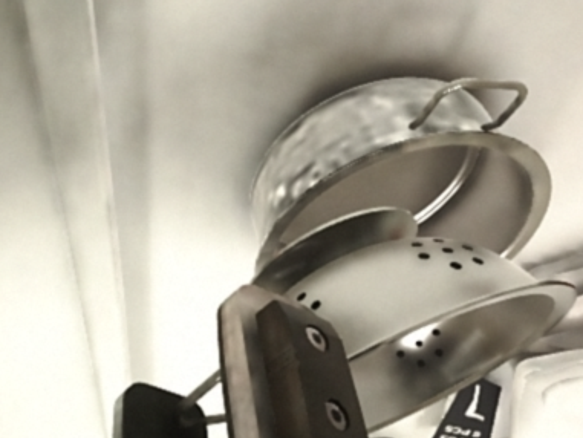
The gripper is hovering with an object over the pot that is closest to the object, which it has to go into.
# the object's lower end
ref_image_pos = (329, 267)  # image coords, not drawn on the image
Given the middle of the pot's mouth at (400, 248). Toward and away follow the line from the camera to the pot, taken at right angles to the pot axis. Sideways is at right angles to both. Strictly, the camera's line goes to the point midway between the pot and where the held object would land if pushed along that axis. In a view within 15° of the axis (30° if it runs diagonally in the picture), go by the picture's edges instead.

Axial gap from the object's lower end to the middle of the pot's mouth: 15 mm
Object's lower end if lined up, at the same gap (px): (416, 283)
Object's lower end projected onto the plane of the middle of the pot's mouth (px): (315, 231)
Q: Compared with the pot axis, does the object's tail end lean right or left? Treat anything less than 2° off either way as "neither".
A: Right
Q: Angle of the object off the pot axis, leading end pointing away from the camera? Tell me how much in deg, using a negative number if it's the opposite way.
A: -12
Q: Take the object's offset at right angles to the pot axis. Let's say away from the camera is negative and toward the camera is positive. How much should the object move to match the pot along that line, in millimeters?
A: -28 mm
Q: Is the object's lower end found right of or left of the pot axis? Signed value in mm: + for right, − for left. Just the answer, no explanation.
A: -22
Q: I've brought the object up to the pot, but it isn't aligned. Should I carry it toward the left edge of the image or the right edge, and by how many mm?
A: The right edge, 22 mm
